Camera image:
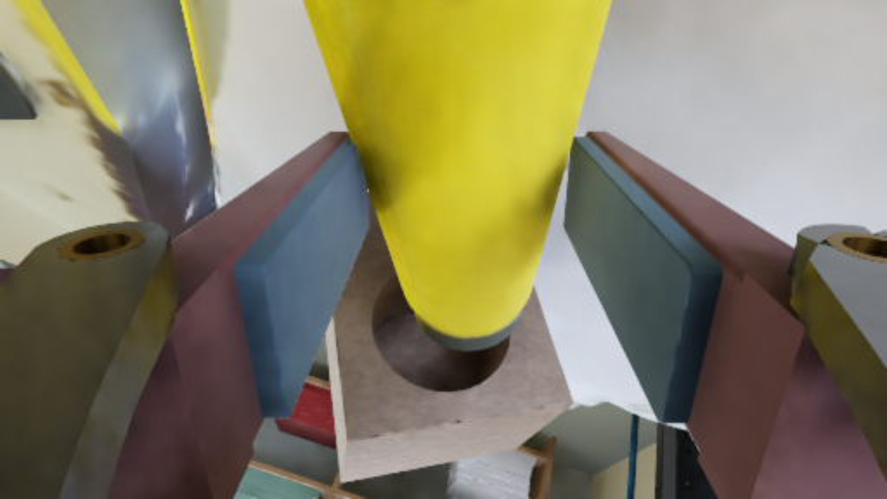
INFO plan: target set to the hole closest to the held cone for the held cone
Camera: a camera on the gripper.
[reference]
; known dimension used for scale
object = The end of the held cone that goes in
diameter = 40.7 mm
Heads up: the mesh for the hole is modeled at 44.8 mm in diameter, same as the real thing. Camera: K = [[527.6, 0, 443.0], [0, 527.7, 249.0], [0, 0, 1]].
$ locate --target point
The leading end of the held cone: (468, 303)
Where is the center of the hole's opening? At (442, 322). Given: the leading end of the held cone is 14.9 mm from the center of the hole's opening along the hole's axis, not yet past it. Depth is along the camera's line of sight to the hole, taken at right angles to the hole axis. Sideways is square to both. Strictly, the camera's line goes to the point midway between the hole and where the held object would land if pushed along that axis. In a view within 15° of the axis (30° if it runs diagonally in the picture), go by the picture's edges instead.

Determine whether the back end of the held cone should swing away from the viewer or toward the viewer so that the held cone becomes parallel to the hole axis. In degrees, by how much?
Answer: 1° toward
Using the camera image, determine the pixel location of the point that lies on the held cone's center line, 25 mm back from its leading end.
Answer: (466, 247)
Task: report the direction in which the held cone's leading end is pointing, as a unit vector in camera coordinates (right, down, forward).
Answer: [0.05, 0.65, 0.75]
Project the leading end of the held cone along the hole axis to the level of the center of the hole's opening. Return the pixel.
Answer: (457, 324)
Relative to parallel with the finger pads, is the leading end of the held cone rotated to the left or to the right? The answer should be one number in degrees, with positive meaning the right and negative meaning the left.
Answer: 2
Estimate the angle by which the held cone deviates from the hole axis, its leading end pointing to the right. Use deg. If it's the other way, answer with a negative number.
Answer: 16
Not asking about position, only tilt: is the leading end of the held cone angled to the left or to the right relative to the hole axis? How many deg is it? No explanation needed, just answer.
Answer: 16° right
